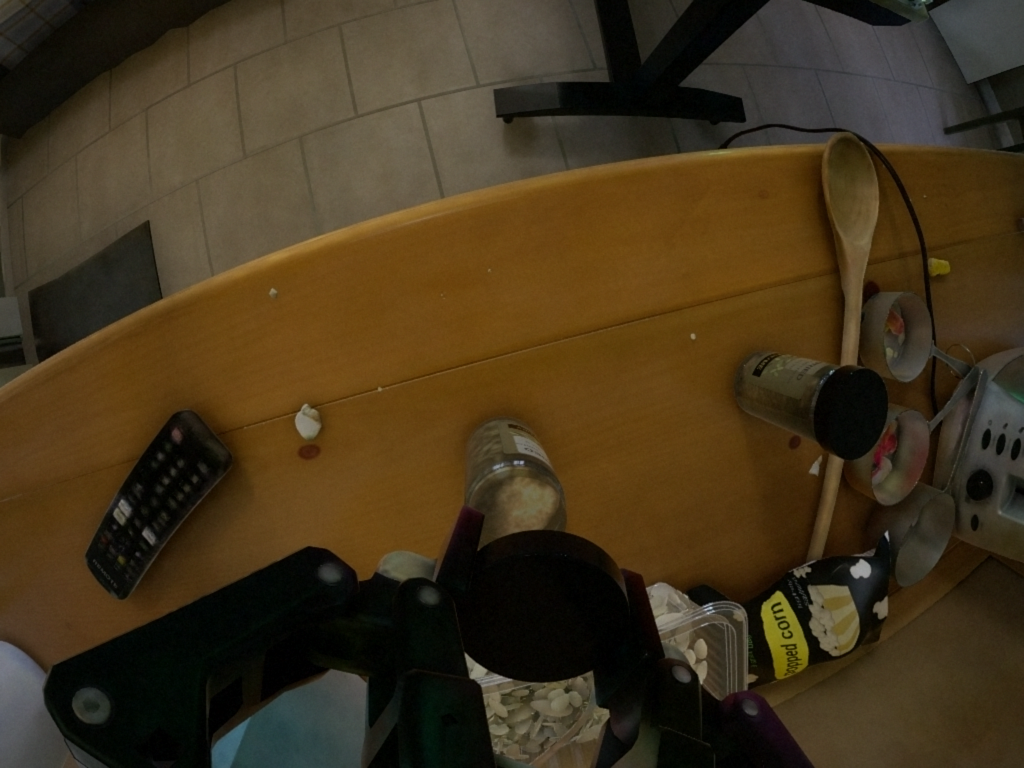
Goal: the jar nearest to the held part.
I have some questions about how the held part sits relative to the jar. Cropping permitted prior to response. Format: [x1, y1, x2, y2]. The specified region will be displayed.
[350, 340, 720, 710]
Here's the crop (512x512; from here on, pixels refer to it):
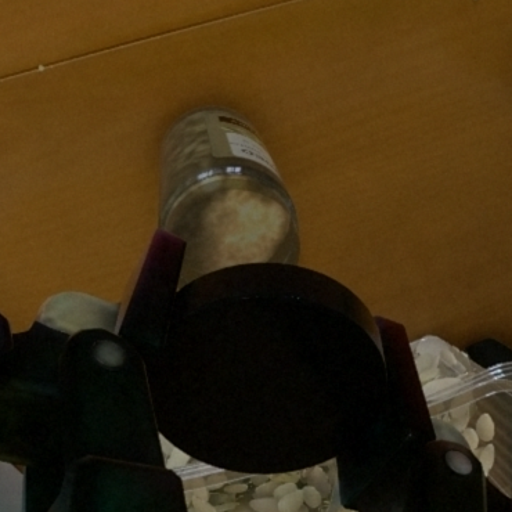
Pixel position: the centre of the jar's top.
(233, 252)
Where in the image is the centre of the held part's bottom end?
(264, 359)
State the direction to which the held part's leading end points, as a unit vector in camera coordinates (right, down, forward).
[0.07, -0.22, 0.97]
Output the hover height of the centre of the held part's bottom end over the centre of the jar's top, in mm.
53.8
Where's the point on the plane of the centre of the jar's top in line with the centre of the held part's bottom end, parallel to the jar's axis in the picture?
(234, 238)
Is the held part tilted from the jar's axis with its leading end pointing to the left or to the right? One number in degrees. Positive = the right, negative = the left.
9.4
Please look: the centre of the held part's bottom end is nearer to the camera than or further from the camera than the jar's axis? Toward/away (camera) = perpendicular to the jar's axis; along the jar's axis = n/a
Nearer
